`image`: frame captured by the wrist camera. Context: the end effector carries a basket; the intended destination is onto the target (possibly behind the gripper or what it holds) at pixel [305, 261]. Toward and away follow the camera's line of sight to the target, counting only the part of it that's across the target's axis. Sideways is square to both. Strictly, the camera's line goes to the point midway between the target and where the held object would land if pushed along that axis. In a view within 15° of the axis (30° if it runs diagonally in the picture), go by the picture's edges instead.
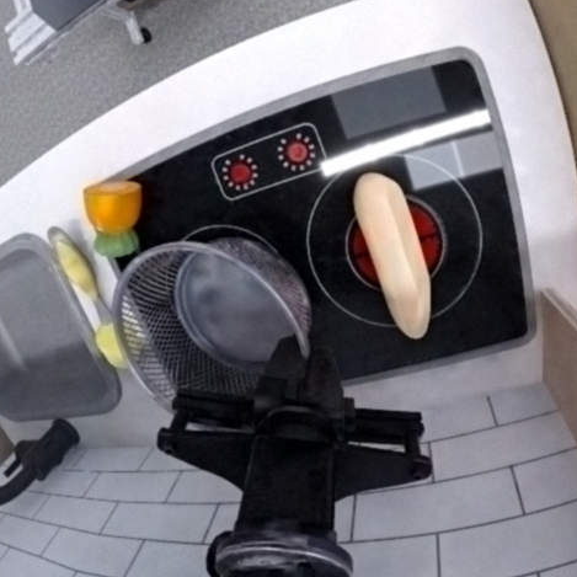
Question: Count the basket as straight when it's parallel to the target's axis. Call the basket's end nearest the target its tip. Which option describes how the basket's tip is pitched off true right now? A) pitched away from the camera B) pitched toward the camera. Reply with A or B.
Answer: B
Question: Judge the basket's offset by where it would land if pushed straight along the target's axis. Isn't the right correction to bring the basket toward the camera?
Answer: Yes
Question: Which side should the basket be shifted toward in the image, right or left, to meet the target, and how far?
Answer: Right, 19.2 mm
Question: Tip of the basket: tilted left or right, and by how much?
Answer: Right by 5°
